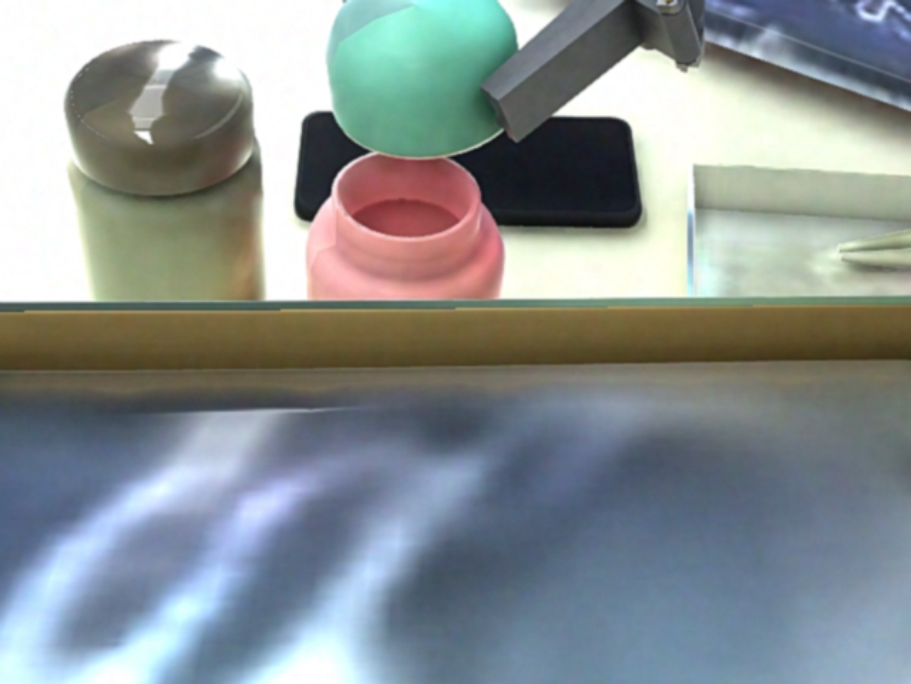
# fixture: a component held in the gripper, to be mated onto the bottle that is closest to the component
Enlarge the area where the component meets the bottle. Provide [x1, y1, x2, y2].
[210, 0, 590, 380]
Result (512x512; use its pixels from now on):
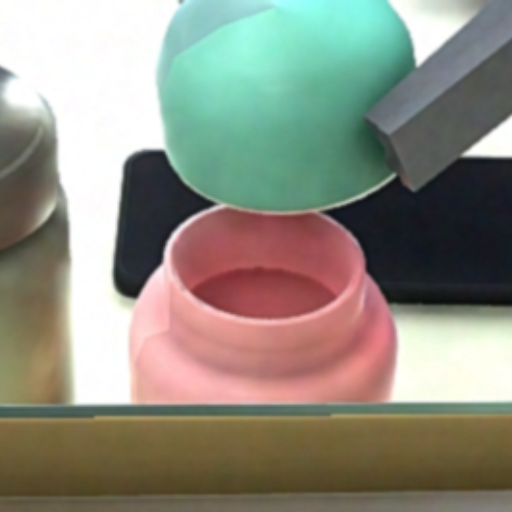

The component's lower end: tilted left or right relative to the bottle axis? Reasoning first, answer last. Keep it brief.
Lower end at (293,133)
30 mm back along its center line: (281,41)
If it were straight, that would be at (296,38)
The difference has a component of 15.1 px left
At about 3.78 px/mm, that's 15.1 / 3.78 = 4.0 mm
Its top leans asin(4.0 / 30) = 8° that way, so its lower end points right
=> Right

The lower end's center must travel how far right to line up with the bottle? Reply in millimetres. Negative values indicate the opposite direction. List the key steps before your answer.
Lower end at (293,133), bottle at (264,261)
Gap along the axis ≈ 24.5 mm
Pushed straight on, it lands at (291,206)
Its miss has a component of 26.6 px right
Scale that way ≈ 3.62 px/mm
Offset = 26.6 / 3.62 = 7.3 mm
=> -7.3

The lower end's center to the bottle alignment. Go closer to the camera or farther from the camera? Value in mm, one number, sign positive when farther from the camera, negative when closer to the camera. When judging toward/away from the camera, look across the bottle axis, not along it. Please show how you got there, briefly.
Lower end at (293,133), bottle at (264,261)
Gap along the axis ≈ 24.5 mm
Pushed straight on, it lands at (291,206)
Its miss has a component of 56.0 px farther from the camera
Scale that way ≈ 2.16 px/mm
Offset = 56.0 / 2.16 = 25.9 mm
=> -25.9

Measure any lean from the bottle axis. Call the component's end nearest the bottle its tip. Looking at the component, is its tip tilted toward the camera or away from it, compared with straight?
away

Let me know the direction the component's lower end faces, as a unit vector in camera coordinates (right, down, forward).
[0.10, 0.71, 0.69]

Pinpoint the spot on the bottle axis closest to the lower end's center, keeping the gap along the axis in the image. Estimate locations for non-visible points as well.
(265,187)
